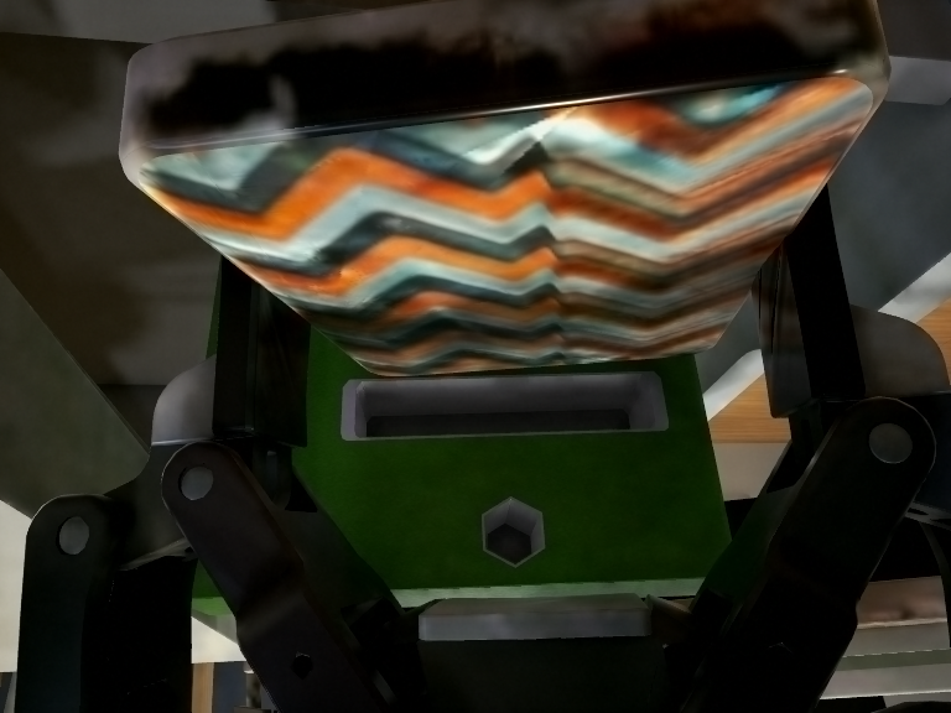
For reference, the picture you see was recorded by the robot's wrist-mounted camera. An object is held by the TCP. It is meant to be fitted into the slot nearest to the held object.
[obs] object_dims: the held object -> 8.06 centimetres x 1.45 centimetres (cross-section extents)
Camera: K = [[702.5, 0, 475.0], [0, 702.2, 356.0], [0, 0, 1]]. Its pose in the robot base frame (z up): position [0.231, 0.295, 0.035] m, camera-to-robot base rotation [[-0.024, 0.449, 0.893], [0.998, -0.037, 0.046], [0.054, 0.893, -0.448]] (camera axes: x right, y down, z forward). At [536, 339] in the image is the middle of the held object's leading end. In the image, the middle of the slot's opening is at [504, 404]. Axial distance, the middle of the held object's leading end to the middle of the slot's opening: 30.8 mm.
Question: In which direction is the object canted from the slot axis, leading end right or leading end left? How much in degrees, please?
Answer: 7° right
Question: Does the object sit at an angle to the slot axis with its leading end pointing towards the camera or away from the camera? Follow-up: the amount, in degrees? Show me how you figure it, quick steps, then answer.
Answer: Leading end at [536, 339]
50 mm back along its center line: [518, 260]
If it were straight, that would be at [564, 207]
The difference has a component of 53.9 px towards the camera
At about 4.59 px/mm, that's 53.9 / 4.59 = 11.7 mm
Its back end leans asin(11.7 / 50) = 14° that way, so its leading end points away from the camera
Answer: 14° away
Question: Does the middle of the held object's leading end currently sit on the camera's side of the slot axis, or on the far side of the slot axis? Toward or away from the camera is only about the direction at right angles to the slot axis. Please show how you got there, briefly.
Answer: Leading end at [536, 339], slot at [504, 404]
Gap along the axis ≈ 30.8 mm
Pushed straight in, it lands at [524, 390]
Its miss has a component of 17.6 px away from the camera
Scale that way ≈ 3.27 px/mm
Offset = 17.6 / 3.27 = 5.4 mm
Answer: Far side
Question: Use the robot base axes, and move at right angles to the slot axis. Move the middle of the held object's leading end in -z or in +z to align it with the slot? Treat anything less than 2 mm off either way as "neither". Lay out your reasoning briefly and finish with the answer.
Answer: Move right ≈ -4.8 mm, along [0.00, 0.97, 0.25]
Move away from the camera ≈ -5.4 mm, along [0.00, 0.25, -0.97]
z: -4.8 × 0.25 + -5.4 × -0.97 = 4.0 mm
Answer: +z
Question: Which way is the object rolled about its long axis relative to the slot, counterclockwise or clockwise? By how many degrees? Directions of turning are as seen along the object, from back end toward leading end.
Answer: 1° clockwise
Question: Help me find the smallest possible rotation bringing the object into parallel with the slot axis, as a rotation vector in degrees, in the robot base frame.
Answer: [0, -11, -10]
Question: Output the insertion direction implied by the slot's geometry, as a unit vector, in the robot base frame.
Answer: [1.00, 0.00, 0.00]
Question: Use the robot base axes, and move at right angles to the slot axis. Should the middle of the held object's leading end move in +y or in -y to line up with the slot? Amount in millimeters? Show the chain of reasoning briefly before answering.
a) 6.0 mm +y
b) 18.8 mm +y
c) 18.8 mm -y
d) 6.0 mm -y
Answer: Move right ≈ -4.8 mm, along [0.00, 0.97, 0.25]
Move away from the camera ≈ -5.4 mm, along [0.00, 0.25, -0.97]
y: -4.8 × 0.97 + -5.4 × 0.25 = -6.0 mm
Answer: d
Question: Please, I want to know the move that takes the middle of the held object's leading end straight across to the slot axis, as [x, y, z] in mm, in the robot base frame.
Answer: [0.0, -6.0, 4.0]
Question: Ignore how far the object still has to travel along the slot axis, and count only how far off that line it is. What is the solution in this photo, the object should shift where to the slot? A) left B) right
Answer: A
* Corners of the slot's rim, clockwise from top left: [356, 381], [647, 373], [656, 428], [354, 437]
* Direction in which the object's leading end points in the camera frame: [0.14, 0.25, 0.96]
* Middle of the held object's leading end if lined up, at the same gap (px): [512, 354]
